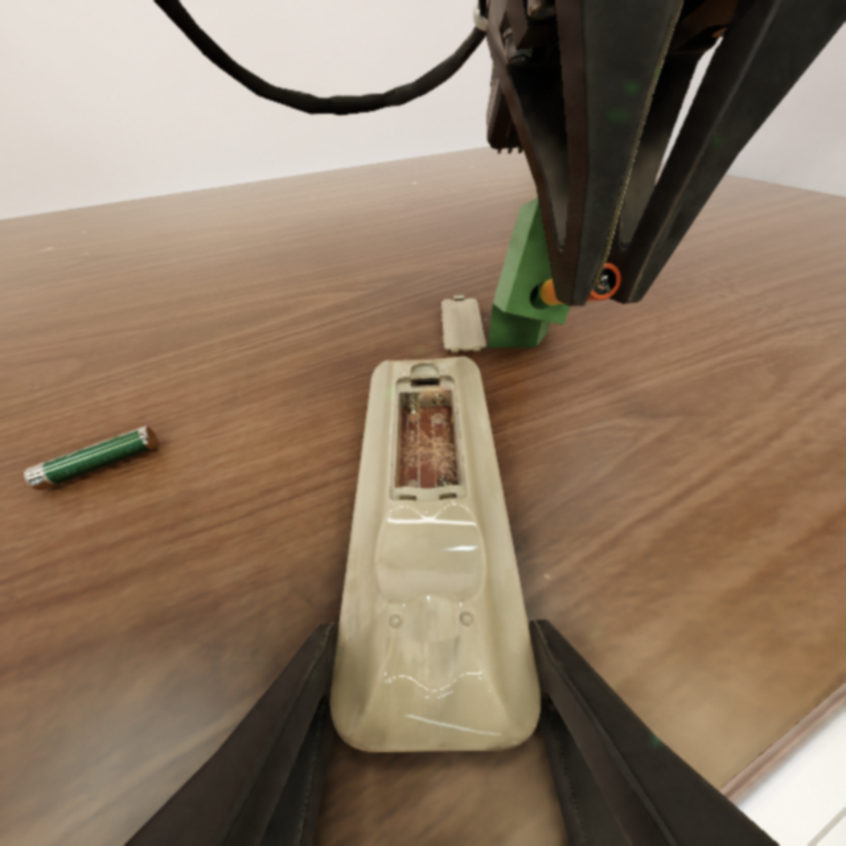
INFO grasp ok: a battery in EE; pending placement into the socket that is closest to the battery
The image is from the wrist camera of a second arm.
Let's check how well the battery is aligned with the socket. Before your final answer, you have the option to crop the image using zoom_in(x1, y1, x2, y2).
zoom_in(490, 210, 630, 350)
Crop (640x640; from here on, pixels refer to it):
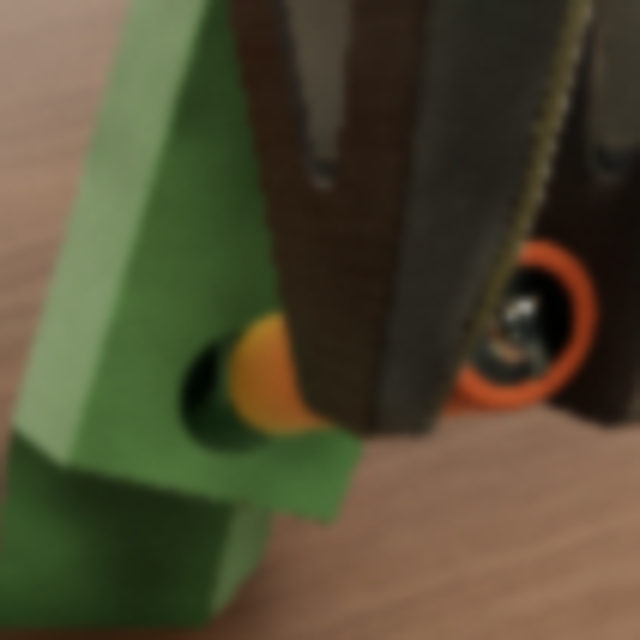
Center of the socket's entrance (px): [238, 394]
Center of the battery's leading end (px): [283, 373]
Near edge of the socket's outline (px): [184, 375]
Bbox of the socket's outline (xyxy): [179, 331, 298, 454]
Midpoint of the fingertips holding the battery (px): [488, 396]
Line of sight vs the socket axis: 19°
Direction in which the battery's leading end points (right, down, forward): [0.01, -0.30, 0.95]
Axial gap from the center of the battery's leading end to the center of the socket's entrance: 3.6 mm
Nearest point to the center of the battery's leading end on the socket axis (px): [250, 398]
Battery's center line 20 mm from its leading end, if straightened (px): [366, 400]
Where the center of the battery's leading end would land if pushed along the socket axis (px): [270, 369]

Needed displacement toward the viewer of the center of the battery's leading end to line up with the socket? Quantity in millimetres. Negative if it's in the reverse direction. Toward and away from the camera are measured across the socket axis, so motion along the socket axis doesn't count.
1.8

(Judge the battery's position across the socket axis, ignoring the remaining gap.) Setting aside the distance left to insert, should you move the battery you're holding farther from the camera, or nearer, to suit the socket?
Nearer

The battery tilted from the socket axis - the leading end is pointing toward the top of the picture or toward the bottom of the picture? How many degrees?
9° down

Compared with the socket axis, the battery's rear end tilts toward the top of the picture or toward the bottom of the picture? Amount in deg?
9° up

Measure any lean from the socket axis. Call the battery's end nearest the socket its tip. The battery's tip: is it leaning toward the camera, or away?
away

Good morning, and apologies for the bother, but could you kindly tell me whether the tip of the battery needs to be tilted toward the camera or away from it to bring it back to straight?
Toward
